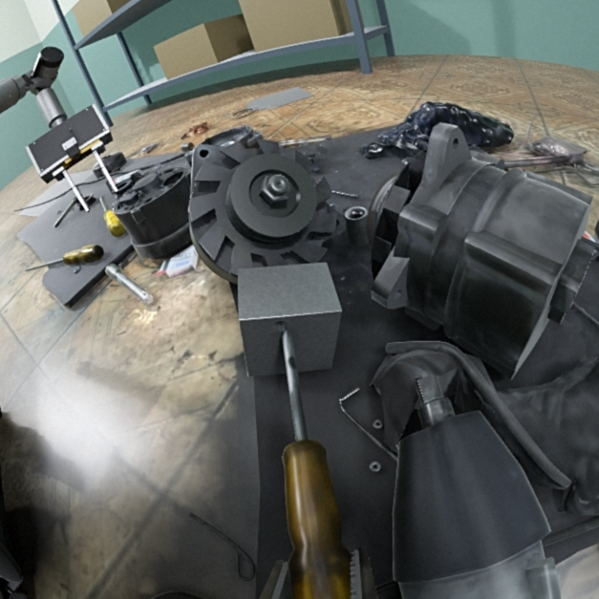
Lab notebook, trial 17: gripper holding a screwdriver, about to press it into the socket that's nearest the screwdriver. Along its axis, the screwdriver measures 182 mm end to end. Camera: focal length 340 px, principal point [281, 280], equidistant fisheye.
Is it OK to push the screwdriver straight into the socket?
Not yet. Tilt the screwdriver's tail end 5° further from the camera, pivoting on its leading end. Shift the screwdriver 3.1 mm to the left. Then guide it straight in.
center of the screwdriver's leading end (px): [285, 328]
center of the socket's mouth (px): [280, 326]
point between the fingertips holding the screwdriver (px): [323, 566]
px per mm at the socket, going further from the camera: 1.0
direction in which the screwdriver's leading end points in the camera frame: [-0.09, -0.60, 0.79]
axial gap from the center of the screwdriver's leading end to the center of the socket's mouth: 2.1 mm
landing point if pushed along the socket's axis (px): [285, 326]
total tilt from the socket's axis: 5°
